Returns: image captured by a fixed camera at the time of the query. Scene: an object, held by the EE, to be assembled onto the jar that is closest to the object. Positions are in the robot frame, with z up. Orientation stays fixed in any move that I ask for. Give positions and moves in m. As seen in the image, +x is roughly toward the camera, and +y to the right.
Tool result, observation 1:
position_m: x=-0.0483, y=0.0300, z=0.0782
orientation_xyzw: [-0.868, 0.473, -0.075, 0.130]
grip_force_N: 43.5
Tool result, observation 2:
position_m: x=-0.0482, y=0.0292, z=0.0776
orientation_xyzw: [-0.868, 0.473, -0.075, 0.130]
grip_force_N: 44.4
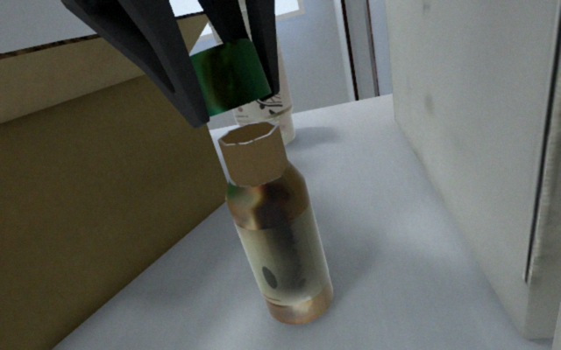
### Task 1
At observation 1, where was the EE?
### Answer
x=-0.0483, y=0.0300, z=0.0782
